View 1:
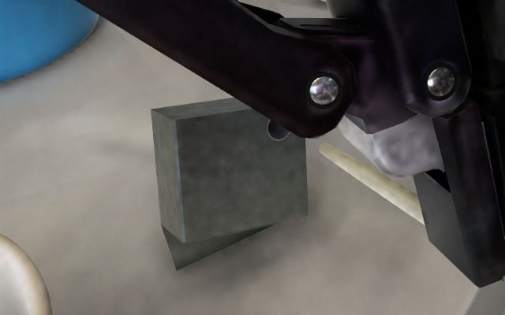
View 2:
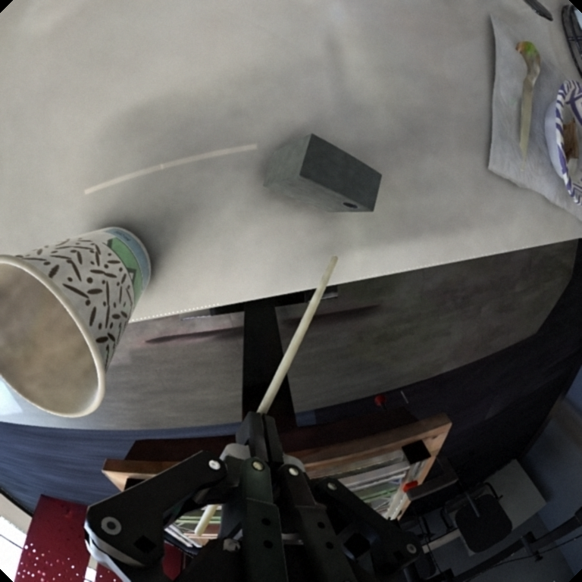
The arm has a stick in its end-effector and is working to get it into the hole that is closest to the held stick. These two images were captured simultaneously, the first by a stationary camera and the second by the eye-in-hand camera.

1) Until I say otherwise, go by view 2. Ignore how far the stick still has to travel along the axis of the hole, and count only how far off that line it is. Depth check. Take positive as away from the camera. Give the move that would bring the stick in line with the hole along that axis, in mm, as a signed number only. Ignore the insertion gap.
-2
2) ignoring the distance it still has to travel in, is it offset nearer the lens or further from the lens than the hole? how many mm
further from the lens, 2 mm
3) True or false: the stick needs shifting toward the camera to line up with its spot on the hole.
True
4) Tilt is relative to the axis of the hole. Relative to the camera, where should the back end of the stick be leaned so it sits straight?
Away from the camera
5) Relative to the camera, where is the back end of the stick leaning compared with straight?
Toward the camera
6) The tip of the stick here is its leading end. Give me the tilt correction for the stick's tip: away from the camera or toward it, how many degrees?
Toward the camera, 9°
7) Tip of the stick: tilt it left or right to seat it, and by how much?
Left by 9°
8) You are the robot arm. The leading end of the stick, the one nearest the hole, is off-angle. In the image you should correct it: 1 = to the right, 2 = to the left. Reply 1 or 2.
2
